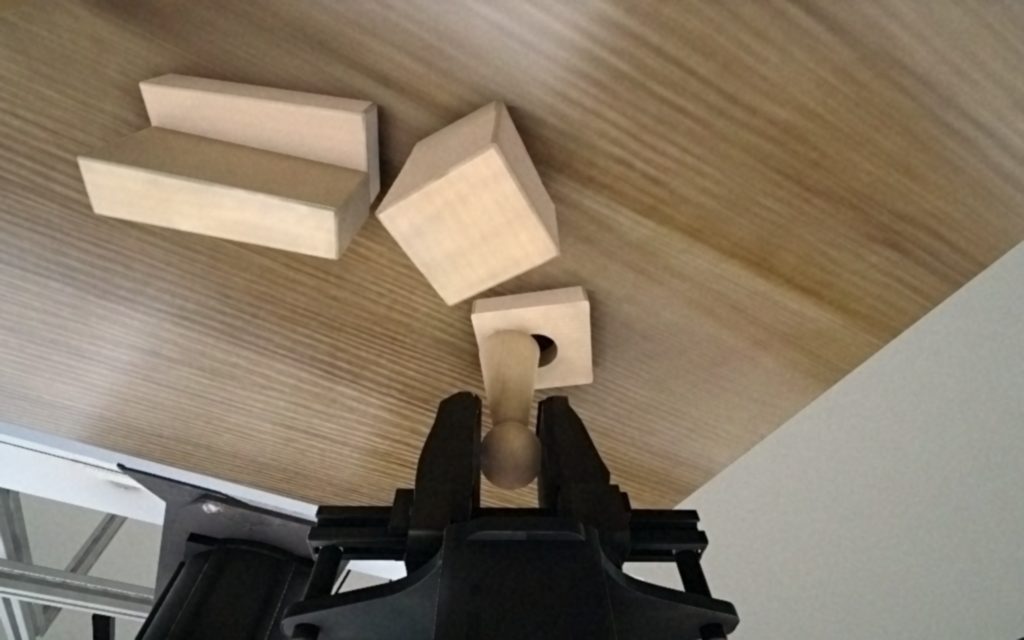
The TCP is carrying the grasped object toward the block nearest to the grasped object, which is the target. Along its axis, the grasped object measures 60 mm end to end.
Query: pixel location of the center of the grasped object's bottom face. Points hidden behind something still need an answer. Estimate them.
[509, 352]
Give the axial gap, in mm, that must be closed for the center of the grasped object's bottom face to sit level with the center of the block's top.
1.0 mm
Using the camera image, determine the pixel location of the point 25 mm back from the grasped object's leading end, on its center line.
[510, 397]
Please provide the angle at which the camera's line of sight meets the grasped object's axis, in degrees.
40
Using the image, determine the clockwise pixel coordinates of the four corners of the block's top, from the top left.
[469, 314], [589, 299], [594, 383], [489, 394]
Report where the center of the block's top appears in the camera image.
[535, 350]
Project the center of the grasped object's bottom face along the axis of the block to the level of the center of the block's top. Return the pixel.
[509, 351]
